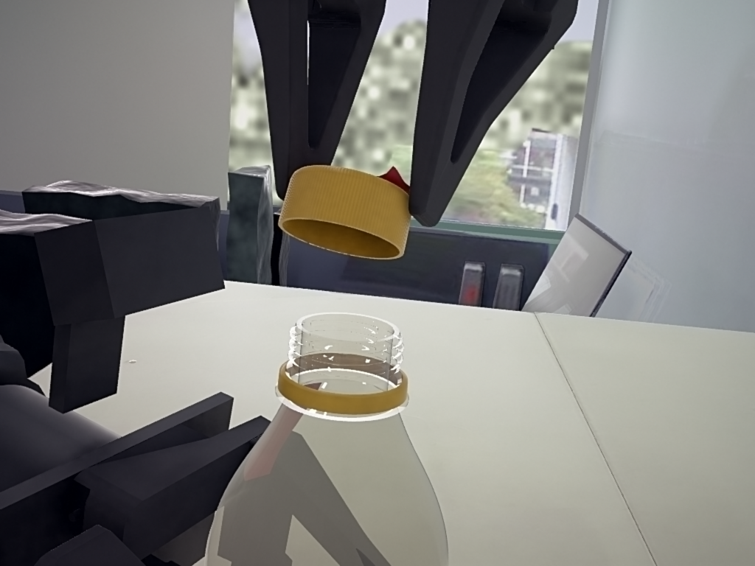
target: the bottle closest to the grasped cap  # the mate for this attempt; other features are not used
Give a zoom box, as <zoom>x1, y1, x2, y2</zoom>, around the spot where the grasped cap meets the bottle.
<zoom>190, 150, 420, 380</zoom>
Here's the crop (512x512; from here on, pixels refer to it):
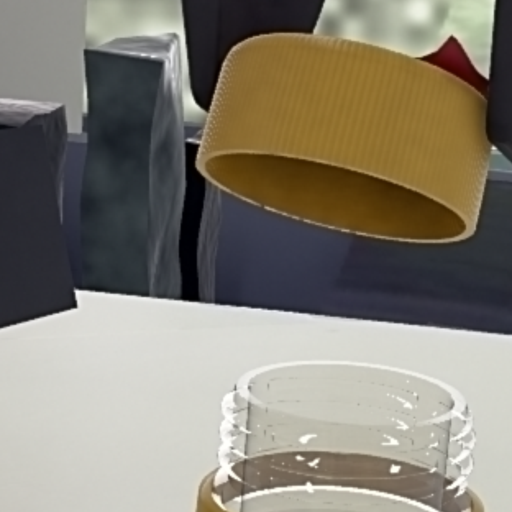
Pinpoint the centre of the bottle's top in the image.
[351, 391]
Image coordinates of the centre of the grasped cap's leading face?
[335, 198]
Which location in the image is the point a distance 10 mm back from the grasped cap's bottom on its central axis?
[357, 108]
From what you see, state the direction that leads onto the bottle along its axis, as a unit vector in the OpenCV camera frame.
[-0.08, 0.97, 0.23]
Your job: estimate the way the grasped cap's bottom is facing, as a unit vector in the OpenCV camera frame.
[-0.22, 0.96, -0.18]
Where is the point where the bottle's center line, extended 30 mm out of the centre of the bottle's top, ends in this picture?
[372, 109]
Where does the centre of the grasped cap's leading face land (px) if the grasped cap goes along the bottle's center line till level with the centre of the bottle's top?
[321, 386]
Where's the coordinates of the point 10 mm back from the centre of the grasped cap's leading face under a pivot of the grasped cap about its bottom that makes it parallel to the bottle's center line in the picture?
[342, 103]
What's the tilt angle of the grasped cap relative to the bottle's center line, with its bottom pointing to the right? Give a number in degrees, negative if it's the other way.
-9
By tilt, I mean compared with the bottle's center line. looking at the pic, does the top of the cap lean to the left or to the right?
right
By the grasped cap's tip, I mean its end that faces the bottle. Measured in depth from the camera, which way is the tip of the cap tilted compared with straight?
Toward the camera
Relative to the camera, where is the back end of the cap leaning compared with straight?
Away from the camera
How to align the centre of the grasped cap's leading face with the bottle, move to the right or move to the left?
Right
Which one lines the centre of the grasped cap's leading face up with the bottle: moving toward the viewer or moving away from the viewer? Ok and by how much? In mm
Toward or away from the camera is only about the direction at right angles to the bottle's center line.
0.9 mm toward
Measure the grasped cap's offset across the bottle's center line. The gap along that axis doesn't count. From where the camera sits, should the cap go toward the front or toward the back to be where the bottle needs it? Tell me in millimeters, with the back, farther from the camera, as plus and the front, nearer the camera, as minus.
-0.9 mm
